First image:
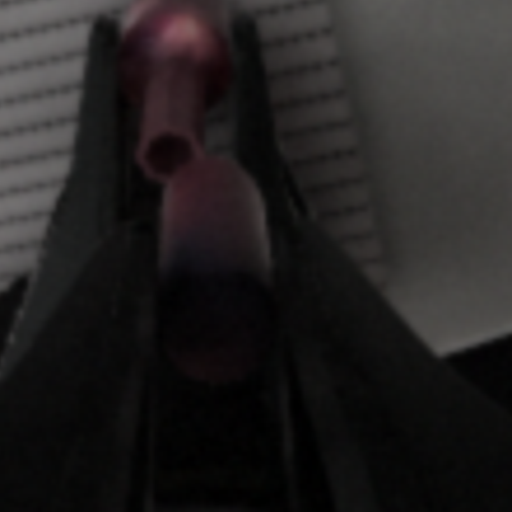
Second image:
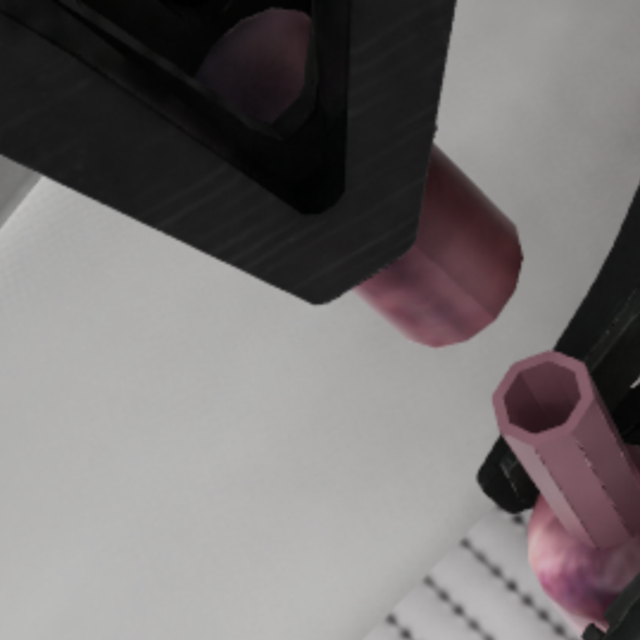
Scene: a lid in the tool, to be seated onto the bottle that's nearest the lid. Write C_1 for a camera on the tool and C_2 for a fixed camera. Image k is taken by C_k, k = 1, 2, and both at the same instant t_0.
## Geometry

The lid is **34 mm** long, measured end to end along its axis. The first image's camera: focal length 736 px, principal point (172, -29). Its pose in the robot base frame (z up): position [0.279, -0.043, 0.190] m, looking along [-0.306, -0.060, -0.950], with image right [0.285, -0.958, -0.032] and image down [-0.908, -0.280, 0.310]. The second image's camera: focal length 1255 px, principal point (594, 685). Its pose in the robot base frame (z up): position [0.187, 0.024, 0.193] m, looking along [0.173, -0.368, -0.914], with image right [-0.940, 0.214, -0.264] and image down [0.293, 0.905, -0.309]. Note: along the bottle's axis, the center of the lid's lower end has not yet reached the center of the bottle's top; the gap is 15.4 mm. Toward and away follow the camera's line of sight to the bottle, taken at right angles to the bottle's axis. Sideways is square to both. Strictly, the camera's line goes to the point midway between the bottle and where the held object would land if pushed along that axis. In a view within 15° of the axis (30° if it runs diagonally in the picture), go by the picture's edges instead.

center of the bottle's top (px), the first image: (170, 155)
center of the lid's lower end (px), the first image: (211, 203)
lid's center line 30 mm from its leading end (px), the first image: (217, 310)
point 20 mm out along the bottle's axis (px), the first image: (166, 226)
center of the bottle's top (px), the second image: (542, 396)
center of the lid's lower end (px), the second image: (458, 279)
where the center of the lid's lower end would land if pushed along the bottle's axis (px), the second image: (506, 359)
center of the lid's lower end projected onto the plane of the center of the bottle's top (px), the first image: (210, 151)
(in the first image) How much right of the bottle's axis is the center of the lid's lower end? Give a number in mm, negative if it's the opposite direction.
7.2
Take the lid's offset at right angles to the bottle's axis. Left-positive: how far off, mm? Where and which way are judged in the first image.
-7.2 mm
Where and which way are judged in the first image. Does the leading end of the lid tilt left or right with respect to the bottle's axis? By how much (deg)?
0°
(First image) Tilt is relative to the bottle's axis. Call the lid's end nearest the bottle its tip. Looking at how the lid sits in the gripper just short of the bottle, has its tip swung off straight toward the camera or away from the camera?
Its tip has swung 11° away from the camera.
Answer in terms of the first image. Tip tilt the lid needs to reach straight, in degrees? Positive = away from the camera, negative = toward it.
-11°
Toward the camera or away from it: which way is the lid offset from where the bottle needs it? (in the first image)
Toward
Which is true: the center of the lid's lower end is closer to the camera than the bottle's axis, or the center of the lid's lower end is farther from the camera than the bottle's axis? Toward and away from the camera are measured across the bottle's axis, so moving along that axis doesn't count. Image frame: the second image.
farther
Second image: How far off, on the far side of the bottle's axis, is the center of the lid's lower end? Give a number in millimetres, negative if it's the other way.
7.2
